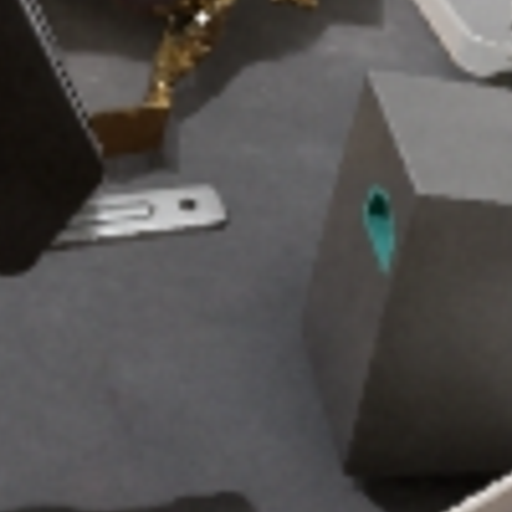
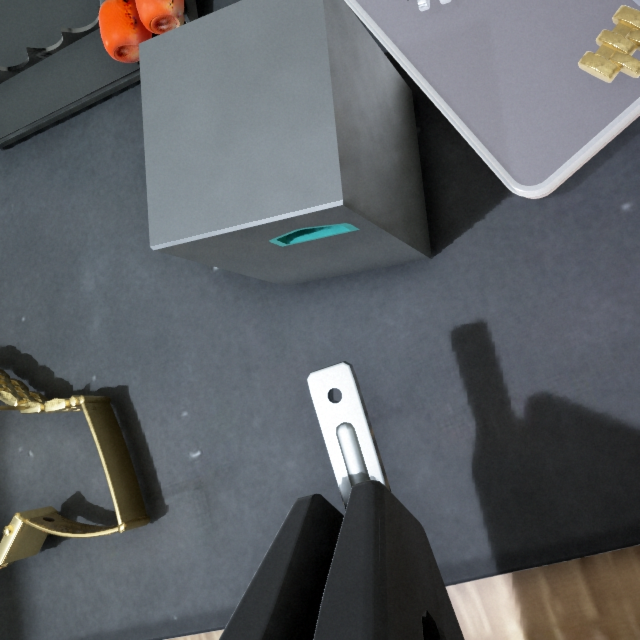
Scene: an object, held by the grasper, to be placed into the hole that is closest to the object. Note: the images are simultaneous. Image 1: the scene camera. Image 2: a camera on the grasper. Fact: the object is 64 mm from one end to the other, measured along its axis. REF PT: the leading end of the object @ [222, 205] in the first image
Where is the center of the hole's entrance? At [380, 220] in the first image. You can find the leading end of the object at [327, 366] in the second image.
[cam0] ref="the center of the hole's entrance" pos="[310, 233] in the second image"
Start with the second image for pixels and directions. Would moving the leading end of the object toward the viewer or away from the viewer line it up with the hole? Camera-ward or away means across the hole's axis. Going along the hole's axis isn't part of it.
Away
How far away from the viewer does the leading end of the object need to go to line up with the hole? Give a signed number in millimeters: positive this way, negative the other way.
1.8
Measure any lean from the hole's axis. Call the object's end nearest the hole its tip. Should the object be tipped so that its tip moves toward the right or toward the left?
Its tip should move toward the right.
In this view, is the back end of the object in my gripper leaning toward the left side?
No
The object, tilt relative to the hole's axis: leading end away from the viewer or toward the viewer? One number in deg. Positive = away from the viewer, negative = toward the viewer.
1
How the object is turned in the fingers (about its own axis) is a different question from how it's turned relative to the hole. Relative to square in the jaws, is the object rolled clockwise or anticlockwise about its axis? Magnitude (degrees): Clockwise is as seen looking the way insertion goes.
Clockwise, 5°
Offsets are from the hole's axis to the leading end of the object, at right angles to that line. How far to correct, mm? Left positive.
0.7 mm
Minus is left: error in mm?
0.7 mm
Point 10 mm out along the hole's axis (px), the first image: [300, 214]
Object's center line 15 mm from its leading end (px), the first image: [94, 220]
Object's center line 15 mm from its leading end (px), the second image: [359, 471]
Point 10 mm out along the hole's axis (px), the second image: [316, 300]
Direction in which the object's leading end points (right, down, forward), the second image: [-0.29, -0.95, 0.16]
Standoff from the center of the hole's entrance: 19.9 mm
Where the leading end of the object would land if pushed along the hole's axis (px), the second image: [314, 229]
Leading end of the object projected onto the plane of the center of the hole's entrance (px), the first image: [385, 217]
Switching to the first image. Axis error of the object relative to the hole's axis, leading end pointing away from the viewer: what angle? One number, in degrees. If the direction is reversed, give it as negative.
8
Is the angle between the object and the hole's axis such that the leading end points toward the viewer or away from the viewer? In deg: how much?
Away, 8°
